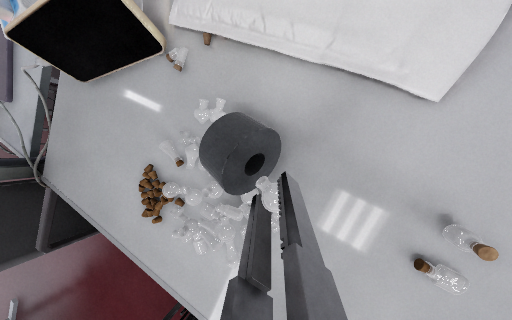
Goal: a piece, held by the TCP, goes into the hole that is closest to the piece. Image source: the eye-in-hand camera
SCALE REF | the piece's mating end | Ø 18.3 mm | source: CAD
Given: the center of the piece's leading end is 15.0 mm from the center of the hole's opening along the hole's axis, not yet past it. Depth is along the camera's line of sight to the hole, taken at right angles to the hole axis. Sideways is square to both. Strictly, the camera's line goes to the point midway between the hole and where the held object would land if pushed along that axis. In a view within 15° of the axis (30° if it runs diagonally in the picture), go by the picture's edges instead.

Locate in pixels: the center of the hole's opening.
(255, 164)
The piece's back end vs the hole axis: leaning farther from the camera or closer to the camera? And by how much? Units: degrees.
closer, 2°
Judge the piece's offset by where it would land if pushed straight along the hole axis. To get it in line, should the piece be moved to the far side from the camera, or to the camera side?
To the far side from the camera, 3.7 mm.
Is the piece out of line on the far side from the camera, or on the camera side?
On the camera side, 3.7 mm.
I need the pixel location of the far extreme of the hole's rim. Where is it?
(260, 169)
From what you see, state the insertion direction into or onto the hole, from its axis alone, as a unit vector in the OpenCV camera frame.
[-0.65, -0.51, 0.56]
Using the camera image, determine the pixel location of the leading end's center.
(261, 181)
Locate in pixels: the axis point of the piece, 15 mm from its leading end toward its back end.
(274, 196)
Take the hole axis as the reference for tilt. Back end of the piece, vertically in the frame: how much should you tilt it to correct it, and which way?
6°, up
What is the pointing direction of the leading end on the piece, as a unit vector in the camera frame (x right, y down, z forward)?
[-0.57, -0.57, 0.59]
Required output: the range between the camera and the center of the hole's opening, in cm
13.0 cm
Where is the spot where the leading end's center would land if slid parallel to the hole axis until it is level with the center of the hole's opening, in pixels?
(247, 169)
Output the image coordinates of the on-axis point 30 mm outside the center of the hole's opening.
(284, 188)
